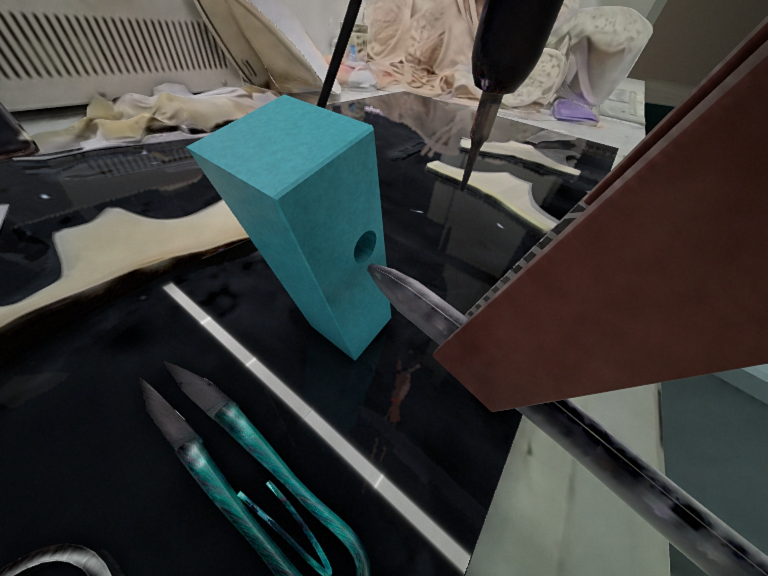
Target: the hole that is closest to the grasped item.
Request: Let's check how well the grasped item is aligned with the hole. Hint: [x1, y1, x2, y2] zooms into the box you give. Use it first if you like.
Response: [330, 210, 490, 370]
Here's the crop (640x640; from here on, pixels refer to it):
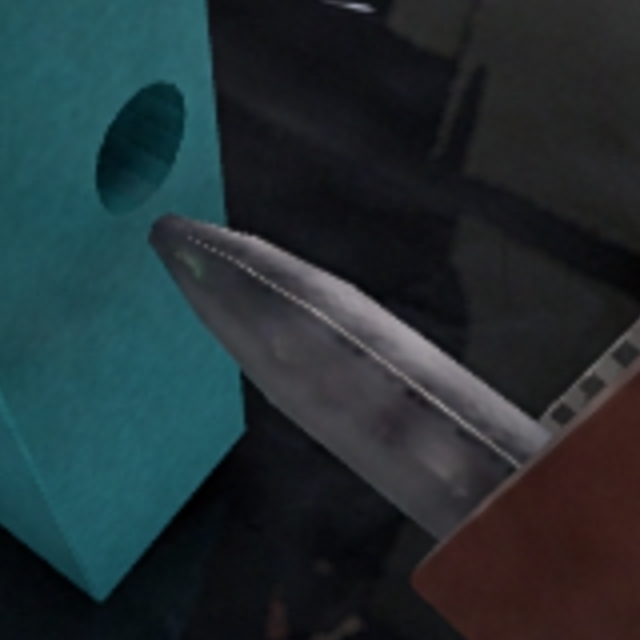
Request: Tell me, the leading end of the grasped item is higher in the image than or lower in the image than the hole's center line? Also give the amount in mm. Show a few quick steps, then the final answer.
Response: Leading end at (151, 221), hole at (141, 149)
Gap along the axis ≈ 1.7 mm
Pushed straight in, it lands at (135, 211)
Its miss has a component of 56.8 px down in the image
Scale that way ≈ 12.98 px/mm
Offset = 56.8 / 12.98 = 4.4 mm
Answer: Lower, 4.4 mm
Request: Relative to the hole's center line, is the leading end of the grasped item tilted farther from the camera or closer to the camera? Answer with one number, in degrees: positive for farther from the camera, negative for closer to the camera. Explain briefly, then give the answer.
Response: If it were straight, the grasped item would be seen about 63° from end-on
It's seen about 66° from end-on
Its tail end leans 66 - 63 = 3° farther from the camera, so its leading end points closer to the camera
Answer: -3
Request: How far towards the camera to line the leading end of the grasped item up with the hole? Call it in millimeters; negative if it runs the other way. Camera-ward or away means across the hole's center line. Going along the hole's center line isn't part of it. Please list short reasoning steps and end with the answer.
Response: Leading end at (151, 221), hole at (141, 149)
Gap along the axis ≈ 1.7 mm
Pushed straight in, it lands at (135, 211)
Its miss has a component of 25.9 px farther from the camera
Scale that way ≈ 6.32 px/mm
Offset = 25.9 / 6.32 = 4.1 mm
Answer: 4.1
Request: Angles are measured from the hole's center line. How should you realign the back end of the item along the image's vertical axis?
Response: Tilt it up
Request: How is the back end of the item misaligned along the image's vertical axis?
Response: Tilted down
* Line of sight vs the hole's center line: 60°
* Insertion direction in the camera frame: [-0.78, -0.49, 0.37]
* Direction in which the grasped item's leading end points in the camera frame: [-0.73, -0.60, 0.32]
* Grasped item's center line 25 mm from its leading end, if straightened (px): (424, 387)
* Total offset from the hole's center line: 6.0 mm
